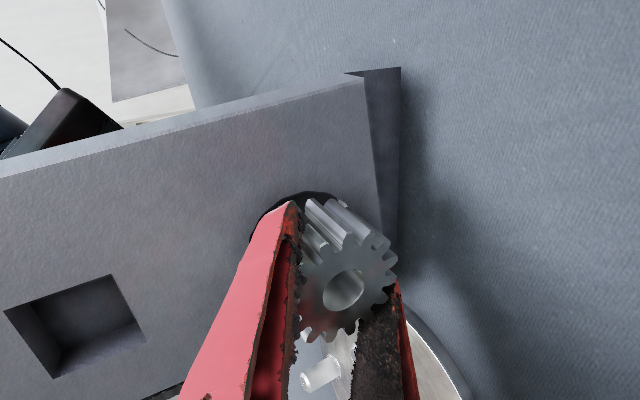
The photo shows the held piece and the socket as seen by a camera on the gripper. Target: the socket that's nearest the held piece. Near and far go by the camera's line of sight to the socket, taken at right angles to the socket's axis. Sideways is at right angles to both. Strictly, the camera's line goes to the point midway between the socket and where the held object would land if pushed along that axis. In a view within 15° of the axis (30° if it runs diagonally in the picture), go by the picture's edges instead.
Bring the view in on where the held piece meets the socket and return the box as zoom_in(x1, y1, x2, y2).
zoom_in(160, 140, 340, 320)
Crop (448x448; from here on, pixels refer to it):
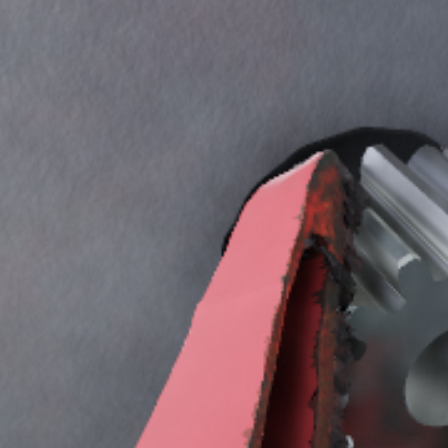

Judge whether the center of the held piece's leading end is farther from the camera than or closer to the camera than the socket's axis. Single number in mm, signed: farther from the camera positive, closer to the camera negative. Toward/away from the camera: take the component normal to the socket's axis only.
0.1

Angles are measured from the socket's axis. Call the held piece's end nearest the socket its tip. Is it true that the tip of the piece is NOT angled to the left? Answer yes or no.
no

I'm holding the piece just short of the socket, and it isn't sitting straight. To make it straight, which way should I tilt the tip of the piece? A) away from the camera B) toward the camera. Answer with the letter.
A

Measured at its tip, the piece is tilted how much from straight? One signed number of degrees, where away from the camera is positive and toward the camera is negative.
-6°
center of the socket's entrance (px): [361, 260]
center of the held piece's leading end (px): [370, 273]
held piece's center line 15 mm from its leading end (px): [419, 329]
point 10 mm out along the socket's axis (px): [384, 293]
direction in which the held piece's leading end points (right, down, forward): [-0.46, -0.40, 0.79]
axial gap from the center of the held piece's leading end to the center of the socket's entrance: 4.0 mm
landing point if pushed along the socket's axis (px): [361, 260]
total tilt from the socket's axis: 7°
